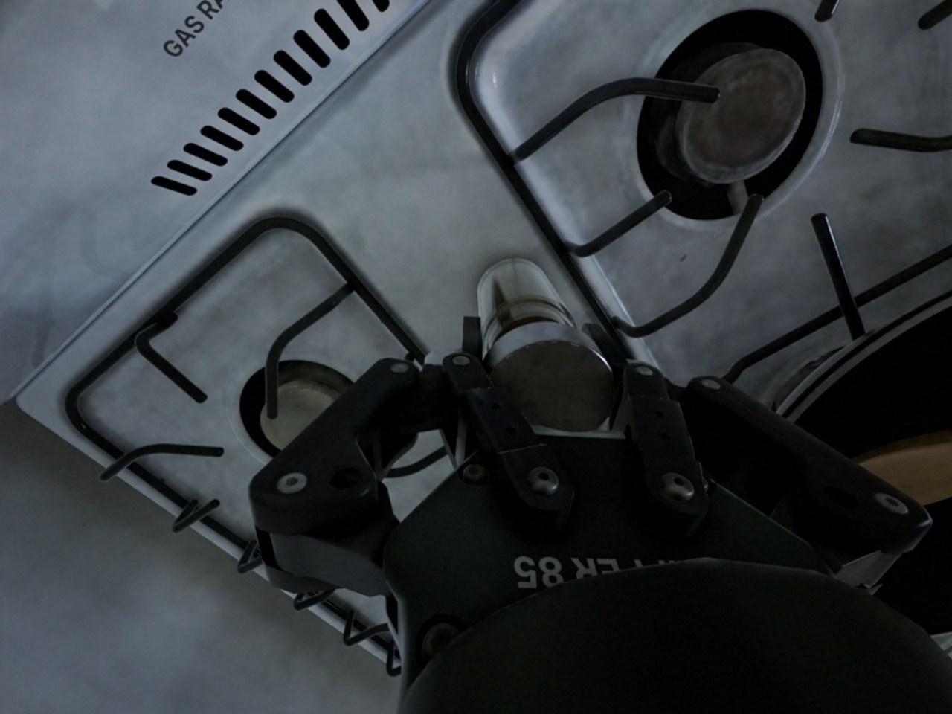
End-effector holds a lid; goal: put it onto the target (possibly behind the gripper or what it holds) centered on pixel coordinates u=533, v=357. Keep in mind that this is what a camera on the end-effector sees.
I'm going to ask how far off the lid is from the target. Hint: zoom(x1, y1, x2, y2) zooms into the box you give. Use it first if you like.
zoom(440, 280, 640, 480)
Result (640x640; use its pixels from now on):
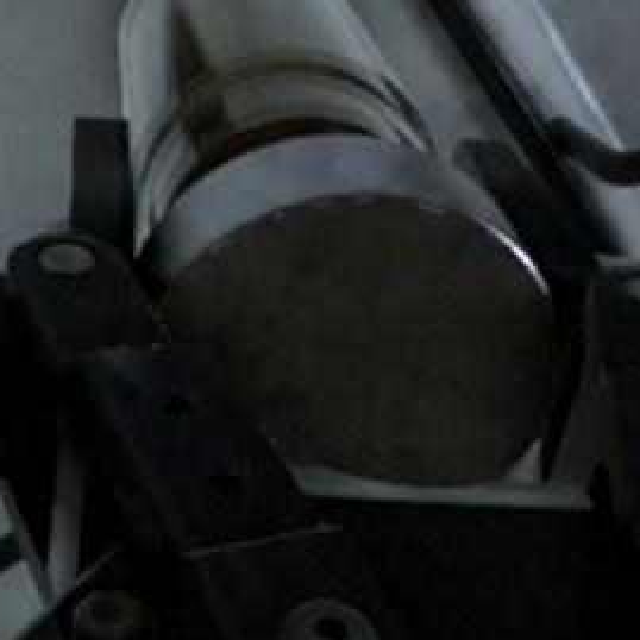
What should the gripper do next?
Swing the lid's tail end 3 deg nearer to the camera, pivoting on its leading end. Shift the lid 1.7 mm further from the camera. Then slide it straight on.
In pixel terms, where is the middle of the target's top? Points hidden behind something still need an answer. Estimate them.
x=297, y=250
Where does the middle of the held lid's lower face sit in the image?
x=321, y=317
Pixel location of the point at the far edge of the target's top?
x=337, y=376
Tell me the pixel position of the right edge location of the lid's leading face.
x=519, y=257
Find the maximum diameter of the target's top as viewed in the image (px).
312 px
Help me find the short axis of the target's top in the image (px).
271 px
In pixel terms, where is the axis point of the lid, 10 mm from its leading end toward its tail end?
x=337, y=367
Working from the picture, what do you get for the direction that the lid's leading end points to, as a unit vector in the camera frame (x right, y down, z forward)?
[-0.03, -0.47, 0.88]
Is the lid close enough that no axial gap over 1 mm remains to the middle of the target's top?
No
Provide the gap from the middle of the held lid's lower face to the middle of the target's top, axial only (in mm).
20.7 mm
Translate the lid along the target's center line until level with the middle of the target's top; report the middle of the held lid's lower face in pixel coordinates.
x=296, y=238
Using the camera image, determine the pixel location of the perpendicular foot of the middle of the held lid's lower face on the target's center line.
x=323, y=330
